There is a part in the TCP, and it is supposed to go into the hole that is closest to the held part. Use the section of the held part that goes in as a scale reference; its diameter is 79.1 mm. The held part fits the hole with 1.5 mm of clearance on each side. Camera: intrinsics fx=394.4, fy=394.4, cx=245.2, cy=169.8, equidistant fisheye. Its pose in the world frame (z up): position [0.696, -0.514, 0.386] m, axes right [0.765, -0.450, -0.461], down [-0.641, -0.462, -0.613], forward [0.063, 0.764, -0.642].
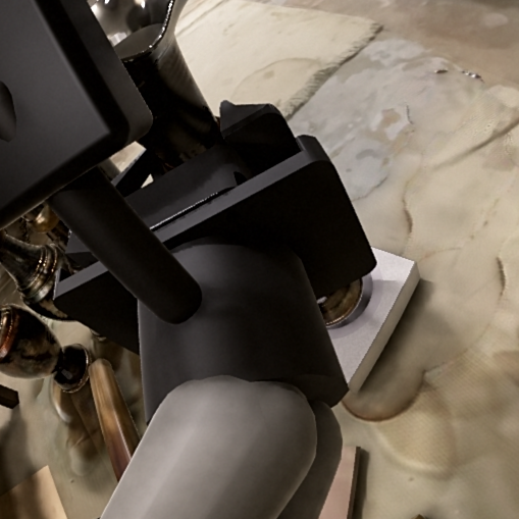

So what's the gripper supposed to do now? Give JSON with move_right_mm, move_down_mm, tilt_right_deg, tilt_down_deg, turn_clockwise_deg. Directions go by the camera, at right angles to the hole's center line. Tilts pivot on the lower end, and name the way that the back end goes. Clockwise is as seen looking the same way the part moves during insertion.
{"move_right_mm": 5.0, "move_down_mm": -2.6, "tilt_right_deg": -1, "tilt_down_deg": -5, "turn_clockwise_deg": 0}
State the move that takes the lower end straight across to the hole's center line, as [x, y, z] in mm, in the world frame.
[5.6, -0.3, 0.0]
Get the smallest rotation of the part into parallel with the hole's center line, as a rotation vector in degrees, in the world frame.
[-5, 2, 0]
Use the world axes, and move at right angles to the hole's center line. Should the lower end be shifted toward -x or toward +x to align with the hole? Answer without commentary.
+x
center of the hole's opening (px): [331, 290]
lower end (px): [323, 288]
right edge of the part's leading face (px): [362, 277]
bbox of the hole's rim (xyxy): [292, 252, 372, 329]
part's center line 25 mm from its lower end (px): [315, 279]
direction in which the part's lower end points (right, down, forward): [0.44, 0.56, 0.70]
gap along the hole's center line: 13.7 mm
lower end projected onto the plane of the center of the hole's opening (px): [327, 293]
